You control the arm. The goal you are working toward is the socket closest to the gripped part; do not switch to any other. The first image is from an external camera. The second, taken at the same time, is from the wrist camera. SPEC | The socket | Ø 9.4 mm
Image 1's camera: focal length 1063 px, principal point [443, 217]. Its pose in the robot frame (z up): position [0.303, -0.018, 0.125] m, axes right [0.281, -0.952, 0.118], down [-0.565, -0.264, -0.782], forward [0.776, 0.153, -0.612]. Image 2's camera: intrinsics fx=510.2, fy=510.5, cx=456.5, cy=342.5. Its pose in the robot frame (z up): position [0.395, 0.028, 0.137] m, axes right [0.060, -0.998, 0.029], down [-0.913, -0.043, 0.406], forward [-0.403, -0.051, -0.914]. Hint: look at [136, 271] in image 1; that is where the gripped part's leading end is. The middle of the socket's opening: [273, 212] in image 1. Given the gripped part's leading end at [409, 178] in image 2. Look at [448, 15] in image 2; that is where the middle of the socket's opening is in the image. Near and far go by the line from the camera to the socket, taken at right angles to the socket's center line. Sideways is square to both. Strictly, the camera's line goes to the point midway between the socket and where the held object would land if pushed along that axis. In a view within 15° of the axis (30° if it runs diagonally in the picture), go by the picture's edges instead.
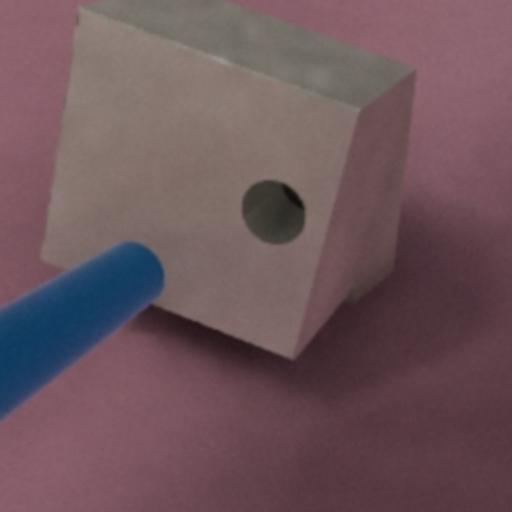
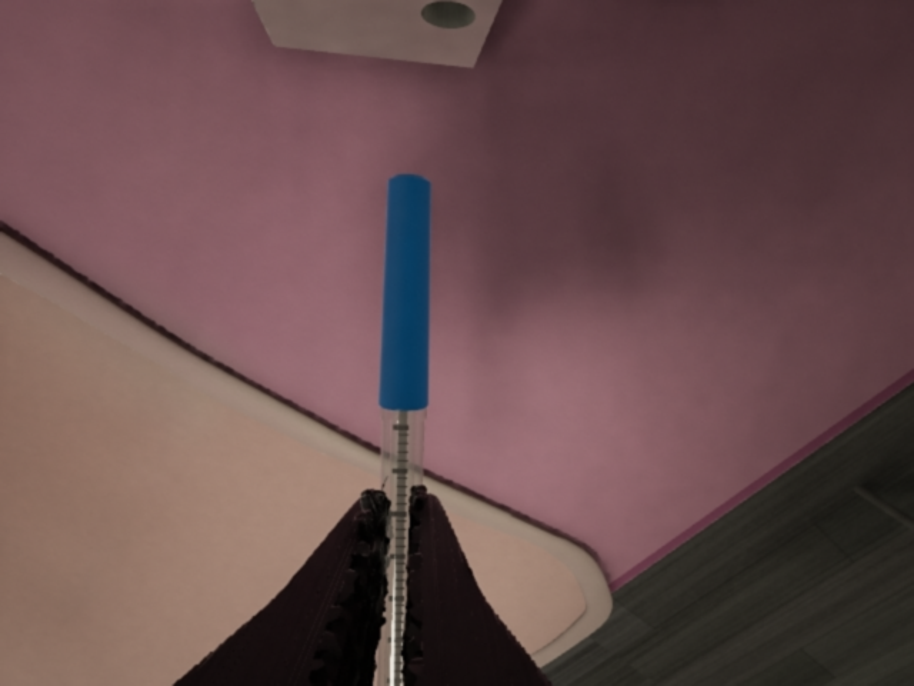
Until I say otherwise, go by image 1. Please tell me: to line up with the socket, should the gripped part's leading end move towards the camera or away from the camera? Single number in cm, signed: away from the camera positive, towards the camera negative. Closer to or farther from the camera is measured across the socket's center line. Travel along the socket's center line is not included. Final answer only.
-0.31

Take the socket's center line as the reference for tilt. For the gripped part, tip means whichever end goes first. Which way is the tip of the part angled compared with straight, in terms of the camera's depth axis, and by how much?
Away from the camera, 3°
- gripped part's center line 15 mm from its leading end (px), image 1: [64, 319]
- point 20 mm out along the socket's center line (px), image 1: [209, 265]
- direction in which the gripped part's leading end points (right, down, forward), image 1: [0.21, -0.27, 0.94]
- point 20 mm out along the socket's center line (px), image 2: [442, 136]
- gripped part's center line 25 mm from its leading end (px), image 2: [405, 318]
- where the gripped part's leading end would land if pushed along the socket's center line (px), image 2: [415, 11]
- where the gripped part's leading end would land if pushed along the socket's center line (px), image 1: [236, 198]

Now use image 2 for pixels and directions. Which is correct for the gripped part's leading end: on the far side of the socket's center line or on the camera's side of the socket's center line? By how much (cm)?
0.04 cm to the camera's side
